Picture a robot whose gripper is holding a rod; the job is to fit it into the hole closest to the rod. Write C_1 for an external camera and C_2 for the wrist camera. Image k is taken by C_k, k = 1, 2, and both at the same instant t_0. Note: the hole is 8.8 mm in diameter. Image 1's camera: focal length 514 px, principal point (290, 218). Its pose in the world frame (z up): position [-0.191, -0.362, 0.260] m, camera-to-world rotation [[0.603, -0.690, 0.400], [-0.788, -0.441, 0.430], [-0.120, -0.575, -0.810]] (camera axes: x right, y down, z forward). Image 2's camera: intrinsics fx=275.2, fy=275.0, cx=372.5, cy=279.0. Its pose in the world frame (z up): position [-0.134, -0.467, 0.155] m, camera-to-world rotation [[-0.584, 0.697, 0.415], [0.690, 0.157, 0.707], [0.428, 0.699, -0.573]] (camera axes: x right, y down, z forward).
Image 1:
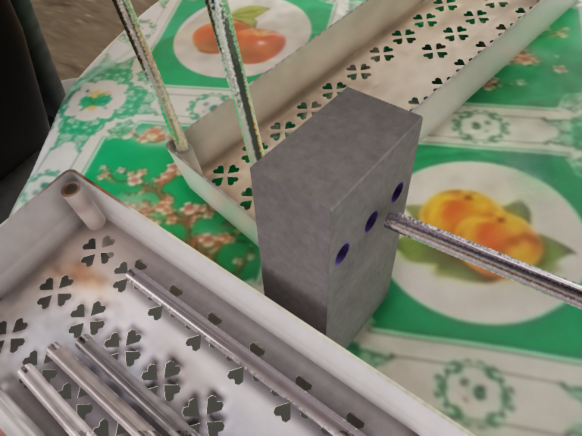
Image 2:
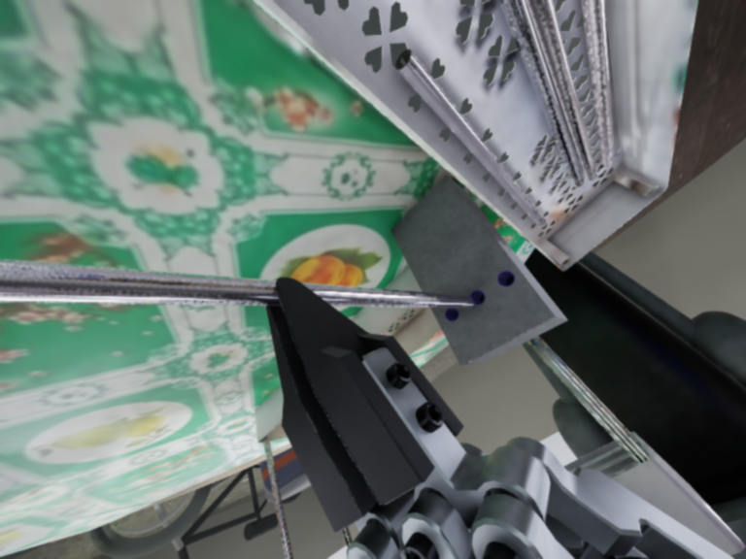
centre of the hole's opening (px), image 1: (371, 221)
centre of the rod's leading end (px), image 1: (388, 218)
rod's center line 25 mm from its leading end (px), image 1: (450, 243)
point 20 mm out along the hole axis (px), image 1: (417, 245)
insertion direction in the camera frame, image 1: [-0.79, -0.44, 0.43]
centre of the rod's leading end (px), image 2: (468, 301)
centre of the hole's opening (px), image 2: (477, 297)
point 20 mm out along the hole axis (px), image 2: (462, 293)
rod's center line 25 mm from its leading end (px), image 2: (446, 300)
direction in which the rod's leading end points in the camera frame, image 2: [0.71, 0.08, 0.70]
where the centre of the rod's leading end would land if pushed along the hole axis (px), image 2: (471, 302)
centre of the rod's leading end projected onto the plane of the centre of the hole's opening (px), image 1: (377, 213)
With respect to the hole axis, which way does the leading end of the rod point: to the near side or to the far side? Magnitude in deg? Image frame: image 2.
0°
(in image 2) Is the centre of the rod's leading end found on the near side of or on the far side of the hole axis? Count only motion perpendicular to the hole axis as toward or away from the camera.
far side
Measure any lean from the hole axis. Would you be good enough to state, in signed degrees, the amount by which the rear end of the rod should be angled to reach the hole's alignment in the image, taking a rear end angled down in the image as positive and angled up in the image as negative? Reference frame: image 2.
-5°
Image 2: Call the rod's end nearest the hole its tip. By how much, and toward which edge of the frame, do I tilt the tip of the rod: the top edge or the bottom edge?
5° toward the bottom edge
